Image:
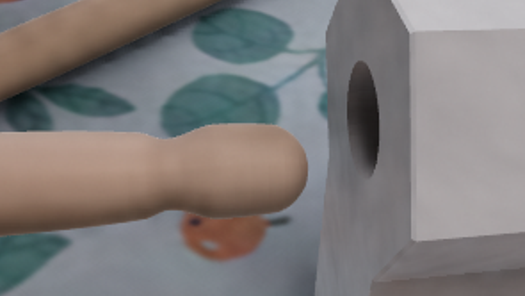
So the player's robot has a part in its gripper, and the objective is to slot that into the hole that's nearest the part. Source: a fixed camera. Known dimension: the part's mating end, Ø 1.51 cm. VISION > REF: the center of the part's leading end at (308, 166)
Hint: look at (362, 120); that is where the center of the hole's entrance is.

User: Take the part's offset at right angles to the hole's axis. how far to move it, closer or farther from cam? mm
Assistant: closer, 7 mm
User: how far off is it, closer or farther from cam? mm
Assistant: farther, 7 mm
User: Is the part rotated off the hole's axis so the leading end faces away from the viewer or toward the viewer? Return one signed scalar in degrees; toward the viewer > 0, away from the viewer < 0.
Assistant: -1.6
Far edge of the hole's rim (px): (347, 123)
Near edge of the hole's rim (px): (379, 118)
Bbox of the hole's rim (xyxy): [347, 60, 379, 180]
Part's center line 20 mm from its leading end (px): (185, 173)
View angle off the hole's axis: 74.5°
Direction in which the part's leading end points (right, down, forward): [0.96, -0.06, 0.27]
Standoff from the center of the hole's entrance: 8 mm
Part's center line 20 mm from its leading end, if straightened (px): (185, 174)
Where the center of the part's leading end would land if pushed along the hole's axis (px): (353, 163)
